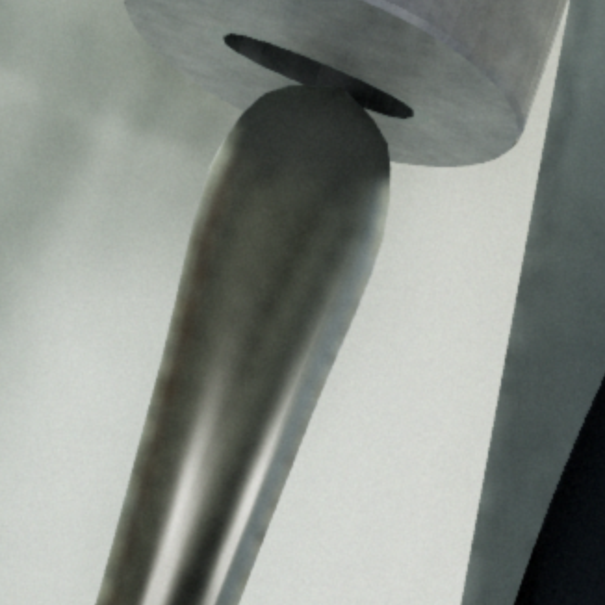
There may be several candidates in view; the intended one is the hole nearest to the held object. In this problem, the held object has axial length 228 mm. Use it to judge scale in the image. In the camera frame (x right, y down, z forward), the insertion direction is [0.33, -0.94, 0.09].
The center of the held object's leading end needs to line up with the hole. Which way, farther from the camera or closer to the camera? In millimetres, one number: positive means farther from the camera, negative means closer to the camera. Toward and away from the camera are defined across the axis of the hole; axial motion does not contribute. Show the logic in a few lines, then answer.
Leading end at (331, 97), hole at (319, 77)
Gap along the axis ≈ 1.3 mm
Pushed straight in, it lands at (336, 83)
Its miss has a component of 0.2 px farther from the camera
Scale that way ≈ 3.76 px/mm
Offset = 0.2 / 3.76 = 0.1 mm
So: -0.1

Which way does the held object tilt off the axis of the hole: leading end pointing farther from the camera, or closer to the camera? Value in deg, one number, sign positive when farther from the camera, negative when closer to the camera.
+13
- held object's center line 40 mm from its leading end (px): (207, 496)
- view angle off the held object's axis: 58°
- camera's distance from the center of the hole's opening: 11.6 cm
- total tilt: 13°
